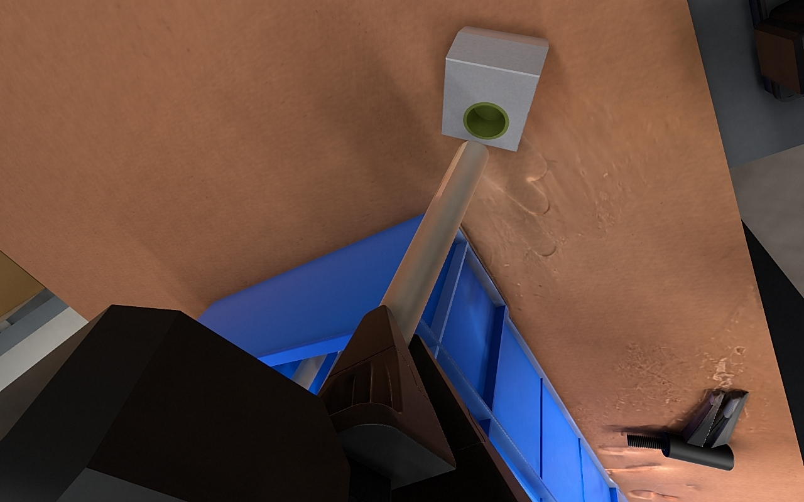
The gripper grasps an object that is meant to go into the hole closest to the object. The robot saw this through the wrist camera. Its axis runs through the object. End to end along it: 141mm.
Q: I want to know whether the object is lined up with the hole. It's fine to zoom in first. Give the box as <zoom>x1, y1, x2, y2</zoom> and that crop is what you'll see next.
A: <zoom>390, 90, 580, 280</zoom>
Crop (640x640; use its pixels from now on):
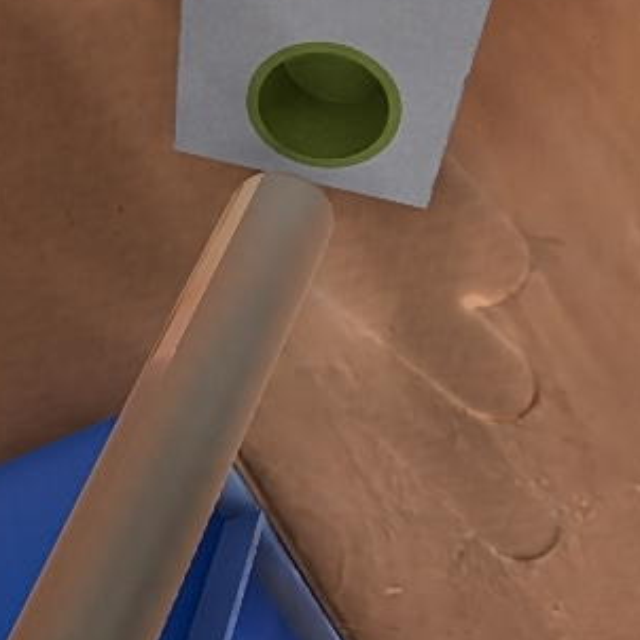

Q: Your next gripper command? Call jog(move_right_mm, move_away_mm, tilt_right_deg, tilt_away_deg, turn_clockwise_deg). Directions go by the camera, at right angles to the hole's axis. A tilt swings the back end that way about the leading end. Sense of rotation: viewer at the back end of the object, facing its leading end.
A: jog(0.0, -1.8, 3, 5, 0)
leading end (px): (283, 209)
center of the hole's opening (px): (322, 108)
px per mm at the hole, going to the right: 5.7
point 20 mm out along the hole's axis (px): (292, 188)
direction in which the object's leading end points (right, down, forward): [0.39, -0.77, 0.50]

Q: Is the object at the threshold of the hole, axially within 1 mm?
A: no
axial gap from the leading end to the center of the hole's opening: 23.4 mm
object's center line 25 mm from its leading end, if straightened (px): (242, 320)
